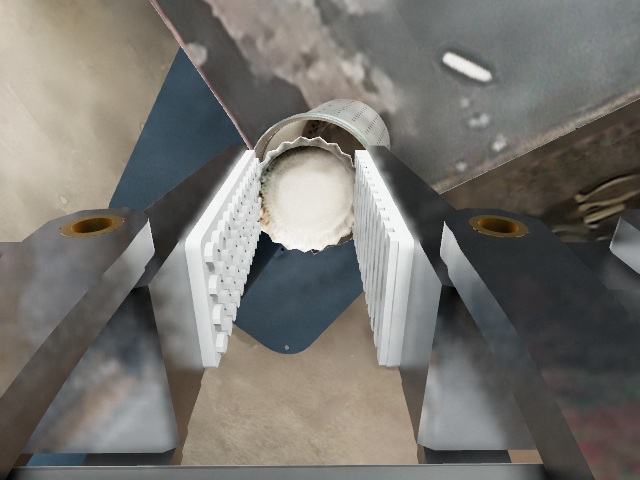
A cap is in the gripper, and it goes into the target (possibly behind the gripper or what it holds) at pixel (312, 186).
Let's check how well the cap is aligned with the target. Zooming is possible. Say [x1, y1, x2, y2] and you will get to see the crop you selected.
[160, 50, 410, 300]
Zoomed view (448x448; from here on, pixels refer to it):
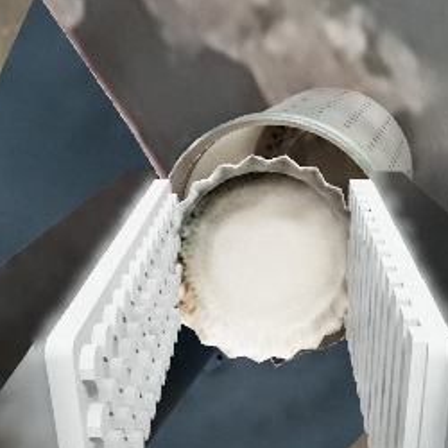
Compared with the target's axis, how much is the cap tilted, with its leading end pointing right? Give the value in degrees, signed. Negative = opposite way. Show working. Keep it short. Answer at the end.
Leading end at (263, 254)
10 mm back along its center line: (262, 272)
If it were straight, that would be at (245, 277)
The difference has a component of 16.9 px right
At about 7.24 px/mm, that's 16.9 / 7.24 = 2.3 mm
Its tail end leans asin(2.3 / 10) = 13° that way, so its leading end points left
Final answer: -13
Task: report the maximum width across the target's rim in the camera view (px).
241 px
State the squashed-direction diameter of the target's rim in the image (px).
222 px
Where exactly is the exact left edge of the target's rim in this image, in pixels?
(159, 236)
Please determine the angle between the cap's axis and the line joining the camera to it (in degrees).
14°
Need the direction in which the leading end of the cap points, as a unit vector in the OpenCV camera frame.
[-0.01, -0.35, 0.94]
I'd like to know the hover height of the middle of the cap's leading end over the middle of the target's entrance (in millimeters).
5.5 mm
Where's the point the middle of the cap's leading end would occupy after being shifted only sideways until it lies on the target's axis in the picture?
(263, 254)
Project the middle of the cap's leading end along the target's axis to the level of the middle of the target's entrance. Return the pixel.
(272, 243)
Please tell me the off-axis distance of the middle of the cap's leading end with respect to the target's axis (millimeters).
0.1 mm
